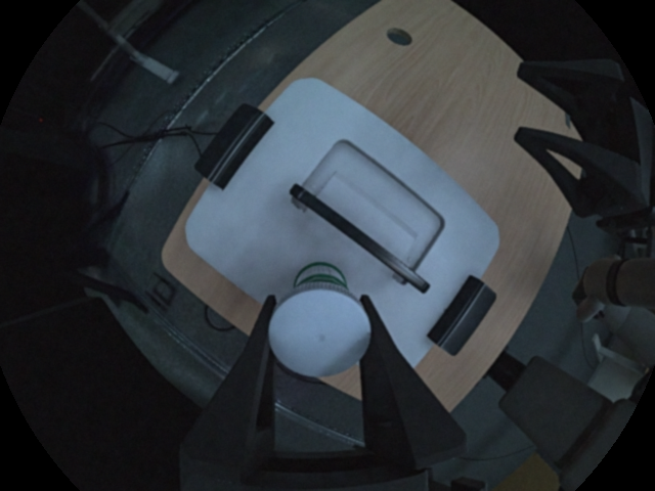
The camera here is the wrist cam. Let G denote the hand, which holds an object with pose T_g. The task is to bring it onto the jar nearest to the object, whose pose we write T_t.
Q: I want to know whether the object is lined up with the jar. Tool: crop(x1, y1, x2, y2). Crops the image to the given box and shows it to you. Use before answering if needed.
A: crop(250, 240, 400, 390)
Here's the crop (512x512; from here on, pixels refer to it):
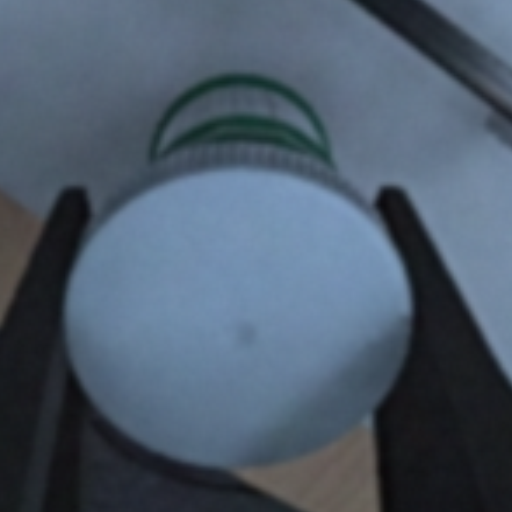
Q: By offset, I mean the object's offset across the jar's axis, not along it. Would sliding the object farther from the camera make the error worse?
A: No
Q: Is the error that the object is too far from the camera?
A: No
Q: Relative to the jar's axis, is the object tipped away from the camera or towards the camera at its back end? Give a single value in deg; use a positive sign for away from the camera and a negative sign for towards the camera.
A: 3
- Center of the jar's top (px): (245, 240)
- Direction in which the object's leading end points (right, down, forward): [-0.06, -0.13, 0.99]
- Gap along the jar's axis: 28.2 mm
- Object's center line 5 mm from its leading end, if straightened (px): (237, 315)
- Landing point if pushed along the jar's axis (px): (234, 225)
